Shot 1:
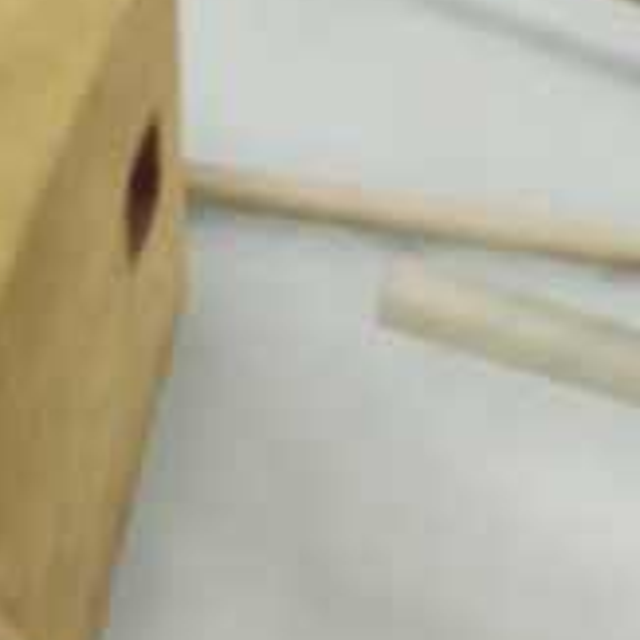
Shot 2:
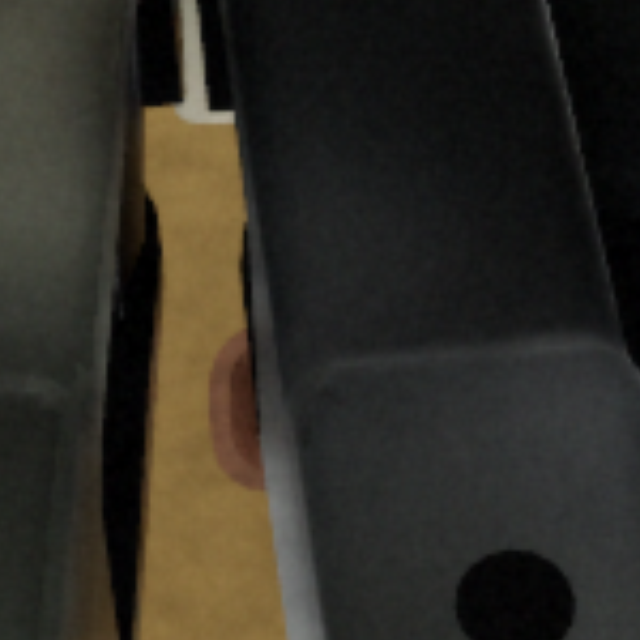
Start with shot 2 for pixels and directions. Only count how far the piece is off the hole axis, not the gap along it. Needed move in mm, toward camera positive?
7.5 mm
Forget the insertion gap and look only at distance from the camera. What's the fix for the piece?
Move it toward the camera.
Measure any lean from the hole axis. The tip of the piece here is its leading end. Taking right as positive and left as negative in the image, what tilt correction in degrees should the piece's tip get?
11.0°
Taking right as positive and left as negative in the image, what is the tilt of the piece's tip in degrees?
-11.0°
